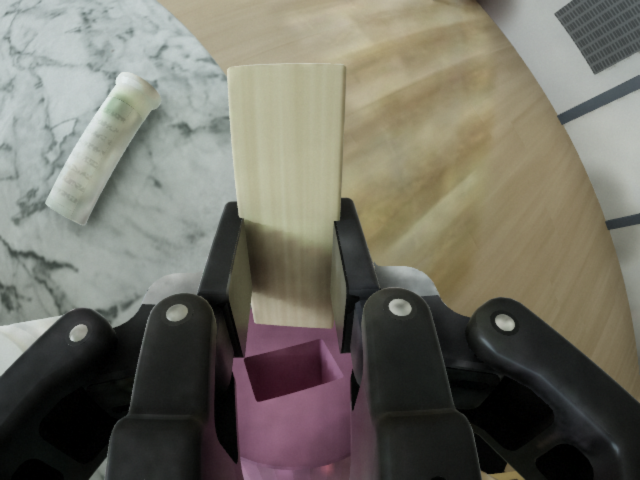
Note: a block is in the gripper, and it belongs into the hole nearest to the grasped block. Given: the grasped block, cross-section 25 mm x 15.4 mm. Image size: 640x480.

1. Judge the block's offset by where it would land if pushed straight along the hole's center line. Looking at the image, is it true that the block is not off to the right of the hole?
No
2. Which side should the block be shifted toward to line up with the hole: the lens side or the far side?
the lens side
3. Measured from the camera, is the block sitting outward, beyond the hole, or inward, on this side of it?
Outward
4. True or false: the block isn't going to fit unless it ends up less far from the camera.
True
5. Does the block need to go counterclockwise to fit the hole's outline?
Yes
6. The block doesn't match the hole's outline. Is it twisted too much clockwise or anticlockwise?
clockwise
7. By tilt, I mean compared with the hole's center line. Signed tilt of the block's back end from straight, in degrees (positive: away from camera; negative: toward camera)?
-3.9°
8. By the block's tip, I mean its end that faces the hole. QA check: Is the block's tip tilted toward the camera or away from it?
The tip is tilted 3.9° away from the camera.
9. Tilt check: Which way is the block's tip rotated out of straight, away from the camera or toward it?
The tip is rotated 3.9° away from the camera.
